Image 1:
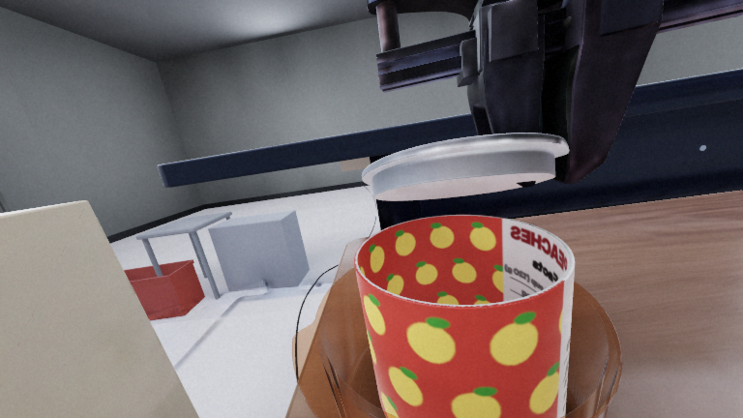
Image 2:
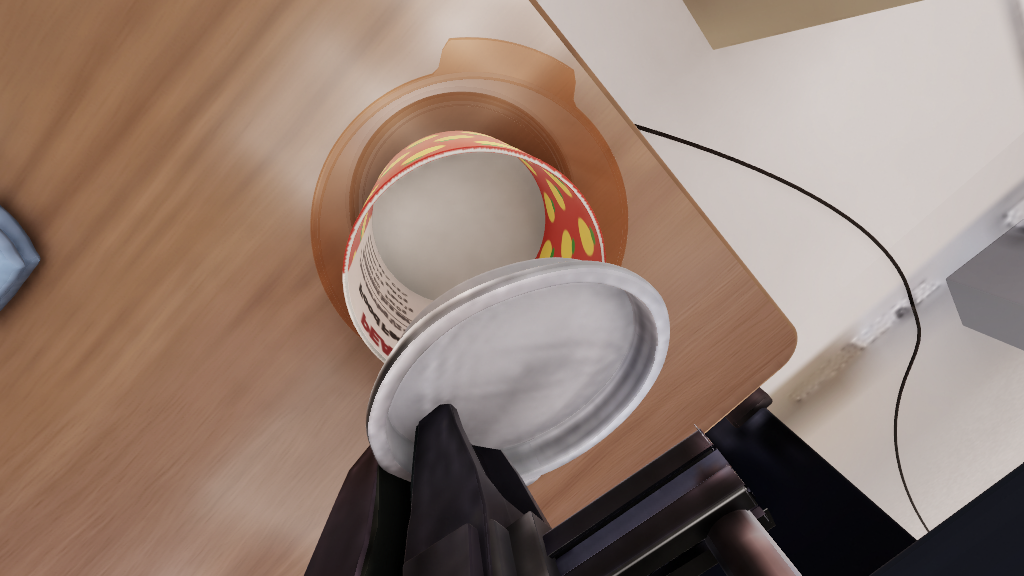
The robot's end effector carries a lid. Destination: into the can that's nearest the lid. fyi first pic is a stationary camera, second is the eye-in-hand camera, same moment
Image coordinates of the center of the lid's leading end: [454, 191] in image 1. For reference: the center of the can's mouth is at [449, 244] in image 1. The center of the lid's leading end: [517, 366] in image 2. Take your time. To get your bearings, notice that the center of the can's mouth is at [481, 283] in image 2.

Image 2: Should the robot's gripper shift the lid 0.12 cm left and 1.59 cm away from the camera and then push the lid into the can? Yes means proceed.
No. That move goes the wrong way. Swing the lid's rear end 6 deg left and 18 deg towards the camera, pivoting on its leading end. Shift the lid 0.12 cm left and 1.59 cm towards the camera. Then guide it straight in.
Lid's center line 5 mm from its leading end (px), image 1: [452, 178]
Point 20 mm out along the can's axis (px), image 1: [444, 183]
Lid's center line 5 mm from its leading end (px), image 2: [525, 383]
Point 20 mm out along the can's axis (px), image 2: [495, 323]
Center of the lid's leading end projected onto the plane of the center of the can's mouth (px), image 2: [506, 336]
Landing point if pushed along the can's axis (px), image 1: [456, 226]

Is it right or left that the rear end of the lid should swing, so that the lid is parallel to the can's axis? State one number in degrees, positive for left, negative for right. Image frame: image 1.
-1
